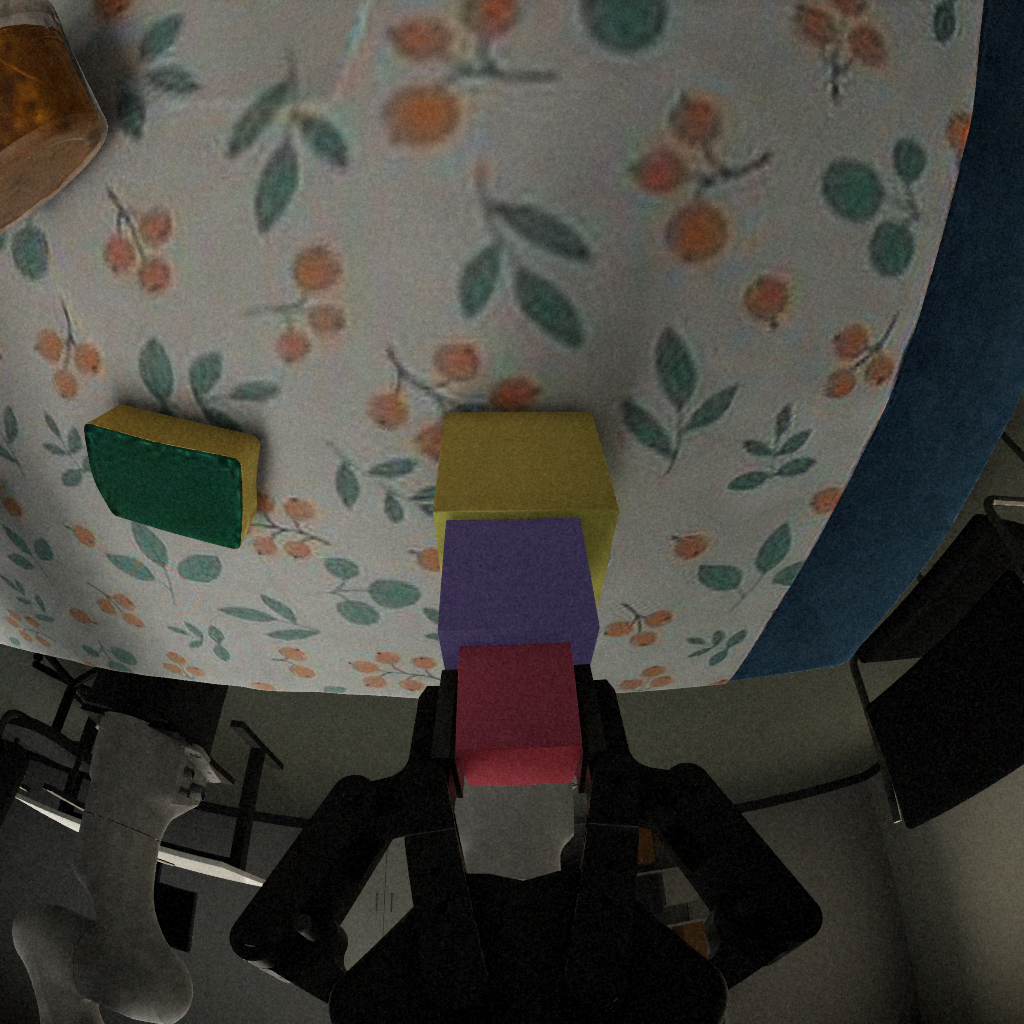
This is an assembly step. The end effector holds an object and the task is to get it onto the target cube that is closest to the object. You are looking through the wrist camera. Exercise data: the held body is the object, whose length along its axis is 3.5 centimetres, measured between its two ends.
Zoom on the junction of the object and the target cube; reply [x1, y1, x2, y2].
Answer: [370, 520, 700, 850]
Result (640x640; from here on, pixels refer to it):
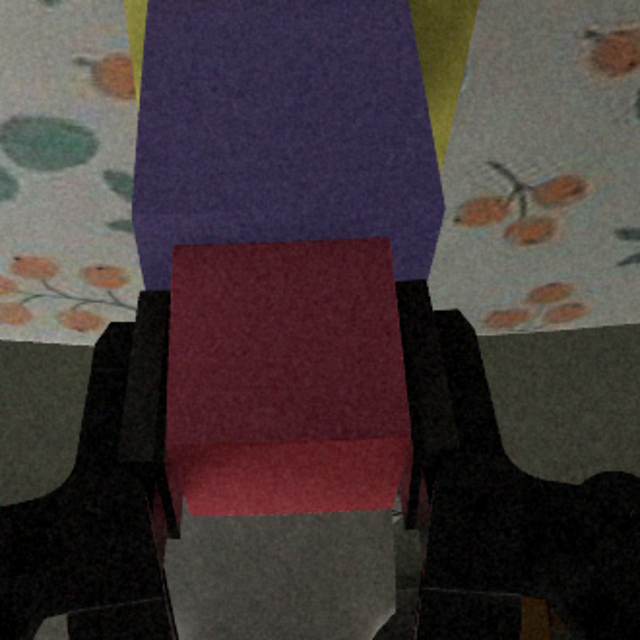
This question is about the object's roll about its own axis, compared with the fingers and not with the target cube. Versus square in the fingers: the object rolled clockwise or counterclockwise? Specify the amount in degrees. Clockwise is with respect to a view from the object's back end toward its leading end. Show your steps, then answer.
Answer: Across its leading end, its midline runs from [183, 297] to [383, 289]
Square in the fingers, that would run from [183, 297] to [383, 289]
So it's rolled about 0°
Answer: 0 degrees
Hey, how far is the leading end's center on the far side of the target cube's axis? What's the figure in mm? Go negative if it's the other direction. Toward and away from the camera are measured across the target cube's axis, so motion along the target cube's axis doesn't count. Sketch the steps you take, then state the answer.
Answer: Leading end at [283, 294], target cube at [286, 293]
Gap along the axis ≈ 2.6 mm
Pushed straight on, it lands at [282, 281]
Its miss has a component of 12.4 px toward the camera
Scale that way ≈ 2.83 px/mm
Offset = 12.4 / 2.83 = 4.4 mm
Answer: -4.4
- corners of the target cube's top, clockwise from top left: [129, 216], [448, 208], [411, 350], [156, 357]
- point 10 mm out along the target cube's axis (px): [289, 343]
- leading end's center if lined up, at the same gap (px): [287, 306]
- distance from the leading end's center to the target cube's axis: 4.4 mm
